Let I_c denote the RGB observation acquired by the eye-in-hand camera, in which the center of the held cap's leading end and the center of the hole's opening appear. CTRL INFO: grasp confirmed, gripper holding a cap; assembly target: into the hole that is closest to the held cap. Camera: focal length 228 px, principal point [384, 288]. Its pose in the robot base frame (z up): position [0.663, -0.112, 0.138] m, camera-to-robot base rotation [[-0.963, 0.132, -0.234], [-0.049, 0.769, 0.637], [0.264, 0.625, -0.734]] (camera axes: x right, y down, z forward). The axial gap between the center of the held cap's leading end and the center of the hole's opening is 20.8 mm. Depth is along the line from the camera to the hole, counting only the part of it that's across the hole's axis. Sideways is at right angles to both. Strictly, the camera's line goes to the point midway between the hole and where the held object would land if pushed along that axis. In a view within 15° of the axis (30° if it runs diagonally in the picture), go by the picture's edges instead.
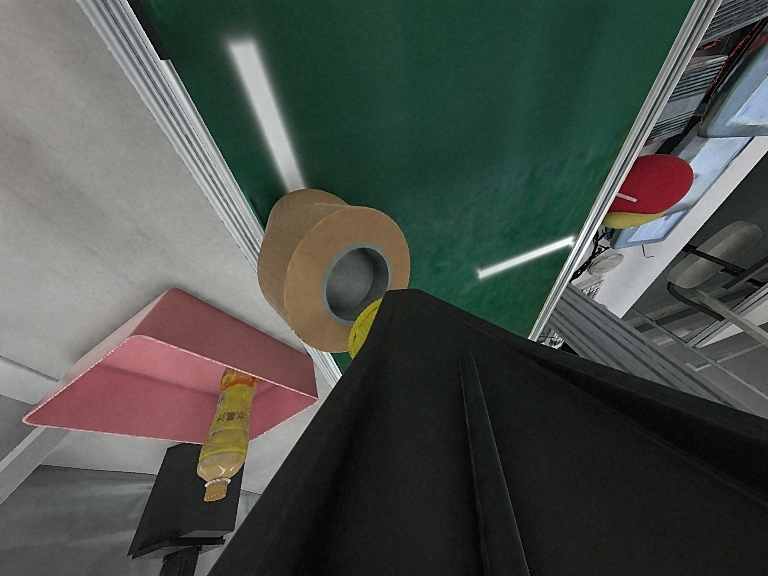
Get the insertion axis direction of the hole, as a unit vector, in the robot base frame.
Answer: [0.44, 0.24, -0.87]
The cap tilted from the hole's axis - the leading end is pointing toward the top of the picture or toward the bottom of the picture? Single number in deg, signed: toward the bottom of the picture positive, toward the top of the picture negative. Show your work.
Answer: Leading end at [384, 331]
10 mm back along its center line: [400, 345]
If it were straight, that would be at [402, 343]
The difference has a component of 3.4 px toward the bottom of the picture
At about 2.8 px/mm, that's 3.4 / 2.8 = 1.2 mm
Its rear end leans asin(1.2 / 10) = 7° that way, so its leading end points toward the top of the picture
So: -7
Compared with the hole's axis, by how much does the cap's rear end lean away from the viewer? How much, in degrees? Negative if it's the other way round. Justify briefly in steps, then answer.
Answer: If it were straight, the cap would be seen about 52° from end-on
It's seen about 49° from end-on
Its rear end leans 52 - 49 = 3° toward the viewer, so its leading end points away from the viewer
So: -3
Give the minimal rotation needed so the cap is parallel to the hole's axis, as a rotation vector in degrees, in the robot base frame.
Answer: [2, -7, -1]
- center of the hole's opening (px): [360, 285]
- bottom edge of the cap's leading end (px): [361, 365]
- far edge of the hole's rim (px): [382, 299]
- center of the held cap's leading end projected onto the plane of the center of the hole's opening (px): [354, 311]
